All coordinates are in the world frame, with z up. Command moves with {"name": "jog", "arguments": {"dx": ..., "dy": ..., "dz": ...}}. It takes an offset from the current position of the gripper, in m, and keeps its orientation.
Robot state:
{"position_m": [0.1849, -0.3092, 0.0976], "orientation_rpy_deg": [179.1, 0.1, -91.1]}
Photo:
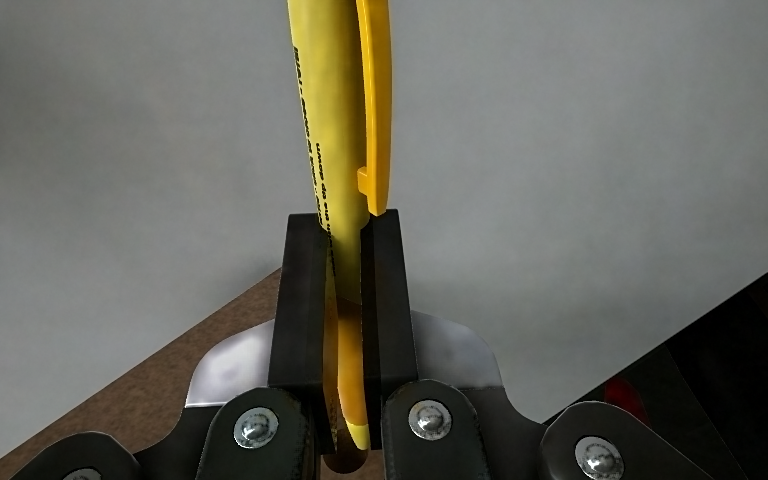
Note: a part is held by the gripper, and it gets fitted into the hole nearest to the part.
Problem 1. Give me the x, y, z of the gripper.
[0.1849, -0.3092, 0.0976]
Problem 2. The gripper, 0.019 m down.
{"name": "jog", "arguments": {"dx": 0.0000, "dy": 0.0000, "dz": -0.0190}}
